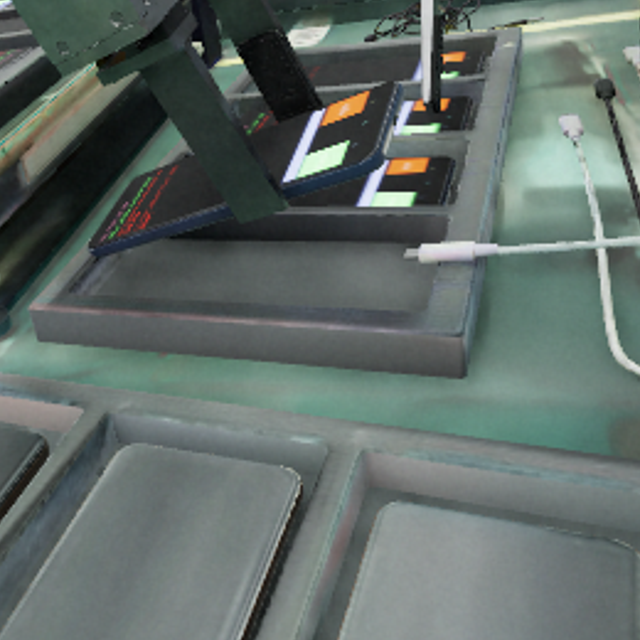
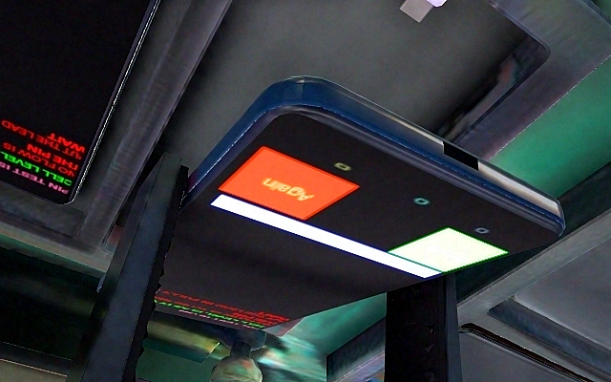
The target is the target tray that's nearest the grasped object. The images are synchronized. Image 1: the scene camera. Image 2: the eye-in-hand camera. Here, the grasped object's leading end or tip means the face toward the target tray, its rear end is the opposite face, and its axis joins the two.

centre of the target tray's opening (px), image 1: (254,254)
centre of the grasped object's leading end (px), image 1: (240,182)
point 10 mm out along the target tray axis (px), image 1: (251,237)
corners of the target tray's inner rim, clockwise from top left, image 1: (134,214), (452,214), (427,312), (65,293)
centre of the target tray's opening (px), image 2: (281,170)
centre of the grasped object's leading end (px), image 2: (264,250)
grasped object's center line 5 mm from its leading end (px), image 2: (262,265)
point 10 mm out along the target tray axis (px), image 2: (279,187)
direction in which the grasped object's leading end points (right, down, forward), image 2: [0.10, -0.87, 0.48]
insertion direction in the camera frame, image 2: [0.04, -0.67, 0.74]
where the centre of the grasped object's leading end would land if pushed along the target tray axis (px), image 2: (275,170)
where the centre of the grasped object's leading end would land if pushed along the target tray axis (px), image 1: (252,252)

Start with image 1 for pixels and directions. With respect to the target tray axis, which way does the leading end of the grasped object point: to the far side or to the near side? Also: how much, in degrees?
0°

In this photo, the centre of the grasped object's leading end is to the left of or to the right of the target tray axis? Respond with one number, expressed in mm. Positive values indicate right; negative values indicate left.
-1

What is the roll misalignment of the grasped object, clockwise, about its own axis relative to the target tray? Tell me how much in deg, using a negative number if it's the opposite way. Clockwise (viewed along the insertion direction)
1

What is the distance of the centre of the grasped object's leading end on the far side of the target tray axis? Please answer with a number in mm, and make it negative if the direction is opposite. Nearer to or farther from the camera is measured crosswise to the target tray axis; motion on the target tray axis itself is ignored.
2

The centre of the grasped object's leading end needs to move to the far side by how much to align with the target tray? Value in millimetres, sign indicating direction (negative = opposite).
-2

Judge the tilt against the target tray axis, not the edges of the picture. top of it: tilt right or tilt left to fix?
right
